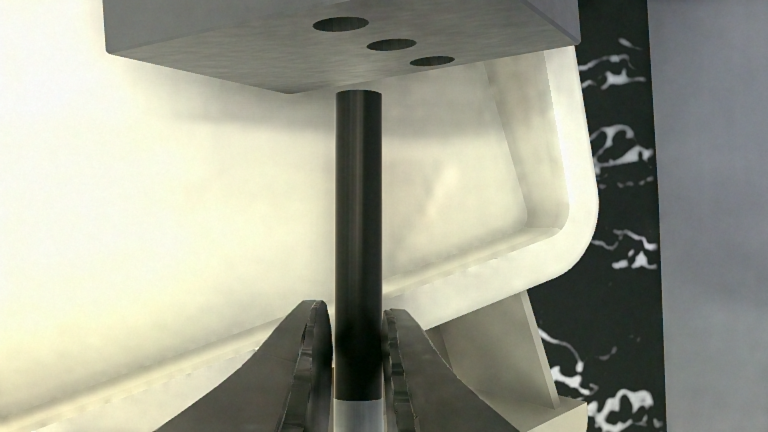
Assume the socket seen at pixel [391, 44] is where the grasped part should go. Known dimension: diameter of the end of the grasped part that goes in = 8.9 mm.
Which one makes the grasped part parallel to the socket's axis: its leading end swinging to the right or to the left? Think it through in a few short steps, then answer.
Leading end at (358, 94)
50 mm back along its center line: (358, 359)
If it were straight, that would be at (378, 357)
The difference has a component of 19.5 px to the left
At about 5.34 px/mm, that's 19.5 / 5.34 = 3.7 mm
Its rear end leans asin(3.7 / 50) = 4° that way, so its leading end points to the right
Final answer: left
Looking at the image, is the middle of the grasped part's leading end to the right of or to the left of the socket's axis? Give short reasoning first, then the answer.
Leading end at (358, 94), socket at (391, 44)
Gap along the axis ≈ 9.5 mm
Pushed straight in, it lands at (354, 45)
Its miss has a component of 36.7 px to the left
Scale that way ≈ 5.21 px/mm
Offset = 36.7 / 5.21 = 7.0 mm
Final answer: left
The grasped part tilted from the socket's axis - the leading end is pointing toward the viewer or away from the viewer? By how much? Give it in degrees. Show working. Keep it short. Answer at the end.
If it were straight, the grasped part would be seen about 80° from end-on
It's seen about 78° from end-on
Its rear end leans 80 - 78 = 2° toward the viewer, so its leading end points away from the viewer
Final answer: 2 degrees away
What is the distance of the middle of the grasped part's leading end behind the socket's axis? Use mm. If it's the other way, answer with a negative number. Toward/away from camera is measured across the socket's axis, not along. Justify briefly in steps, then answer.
Leading end at (358, 94), socket at (391, 44)
Gap along the axis ≈ 9.5 mm
Pushed straight in, it lands at (354, 45)
Its miss has a component of 2.2 px toward the viewer
Scale that way ≈ 1.22 px/mm
Offset = 2.2 / 1.22 = 1.8 mm
Final answer: -1.8
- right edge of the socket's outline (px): (416, 43)
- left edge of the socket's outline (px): (366, 46)
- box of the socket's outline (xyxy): [366, 38, 416, 50]
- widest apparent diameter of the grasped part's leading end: 47 px
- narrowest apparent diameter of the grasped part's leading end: 10 px
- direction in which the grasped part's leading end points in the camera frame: [0.00, -1.00, 0.07]
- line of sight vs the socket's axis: 77 degrees
